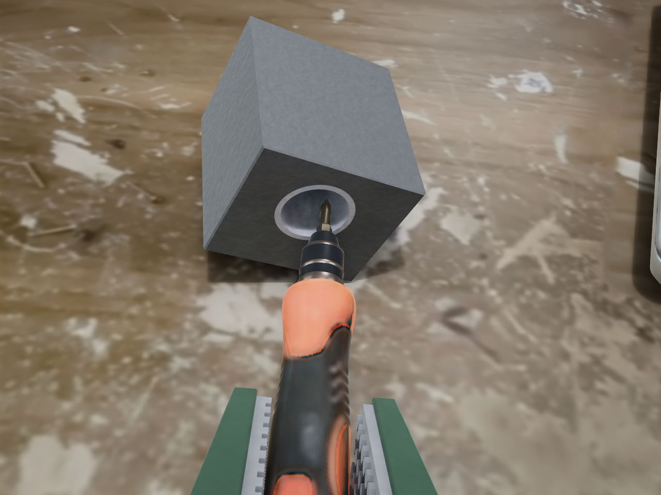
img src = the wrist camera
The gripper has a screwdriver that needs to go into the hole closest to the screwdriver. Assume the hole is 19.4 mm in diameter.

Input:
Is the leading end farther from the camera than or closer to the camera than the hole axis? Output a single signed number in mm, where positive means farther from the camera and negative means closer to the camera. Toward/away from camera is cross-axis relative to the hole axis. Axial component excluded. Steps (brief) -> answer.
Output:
Leading end at [326, 200], hole at [315, 213]
Gap along the axis ≈ 0.4 mm
Pushed straight in, it lands at [326, 199]
Its miss has a component of 12.8 px closer to the camera
Scale that way ≈ 2.45 px/mm
Offset = 12.8 / 2.45 = 5.2 mm
=> -5.2
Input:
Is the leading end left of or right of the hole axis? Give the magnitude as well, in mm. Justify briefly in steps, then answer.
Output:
Leading end at [326, 200], hole at [315, 213]
Gap along the axis ≈ 0.4 mm
Pushed straight in, it lands at [326, 199]
Its miss has a component of 13.3 px right
Scale that way ≈ 3.63 px/mm
Offset = 13.3 / 3.63 = 3.7 mm
=> right, 3.7 mm
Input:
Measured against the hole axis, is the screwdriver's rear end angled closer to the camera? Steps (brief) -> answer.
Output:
If it were straight, the screwdriver would be seen about 47° from end-on
It's seen about 49° from end-on
Its rear end leans 49 - 47 = 2° farther from the camera, so its leading end points closer to the camera
=> no
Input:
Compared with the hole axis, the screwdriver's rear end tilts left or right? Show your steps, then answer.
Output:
Leading end at [326, 200]
50 mm back along its center line: [315, 365]
If it were straight, that would be at [353, 359]
The difference has a component of 39.1 px left
At about 4.39 px/mm, that's 39.1 / 4.39 = 8.9 mm
Its rear end leans asin(8.9 / 50) = 10° that way, so its leading end points right
=> left
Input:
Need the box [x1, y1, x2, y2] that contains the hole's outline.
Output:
[280, 189, 349, 236]
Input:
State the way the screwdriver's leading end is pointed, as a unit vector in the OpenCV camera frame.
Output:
[0.05, -0.80, 0.60]
